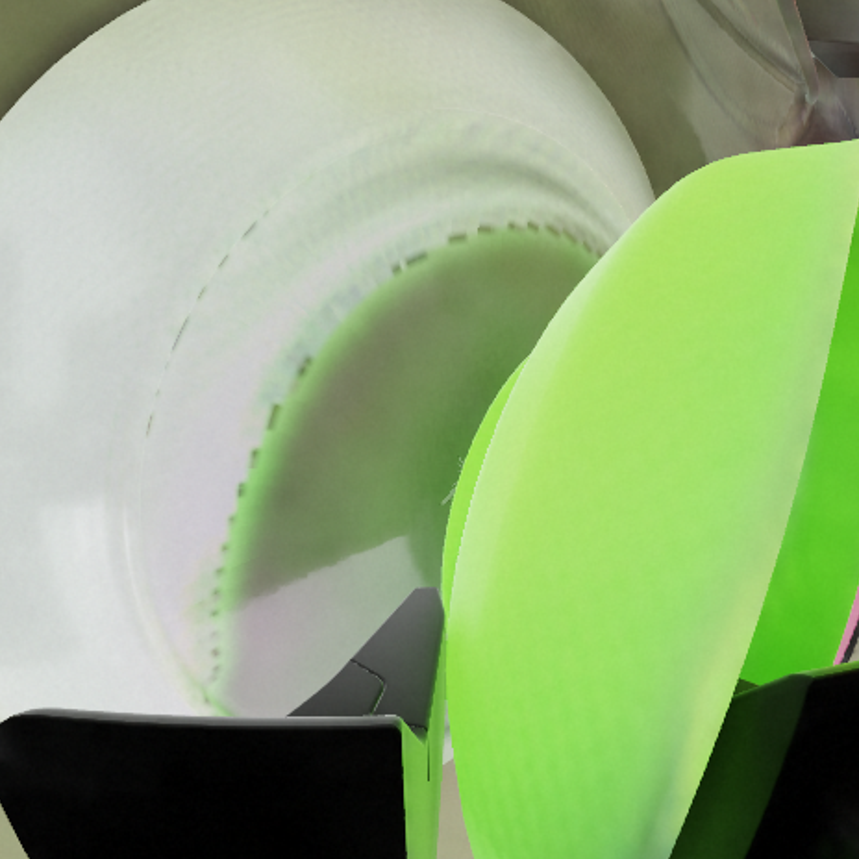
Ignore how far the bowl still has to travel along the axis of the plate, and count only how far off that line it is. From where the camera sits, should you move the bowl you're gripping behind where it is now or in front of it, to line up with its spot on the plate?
In front
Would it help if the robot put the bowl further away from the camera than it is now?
No
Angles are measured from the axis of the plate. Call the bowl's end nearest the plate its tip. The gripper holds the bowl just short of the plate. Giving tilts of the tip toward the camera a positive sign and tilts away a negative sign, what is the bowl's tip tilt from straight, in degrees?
+4°
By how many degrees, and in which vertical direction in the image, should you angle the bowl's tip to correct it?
7° up
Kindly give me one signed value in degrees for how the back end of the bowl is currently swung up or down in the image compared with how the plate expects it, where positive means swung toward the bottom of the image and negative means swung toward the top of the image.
-7°
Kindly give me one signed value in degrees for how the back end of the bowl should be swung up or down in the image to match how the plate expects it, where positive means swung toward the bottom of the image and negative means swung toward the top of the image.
+7°
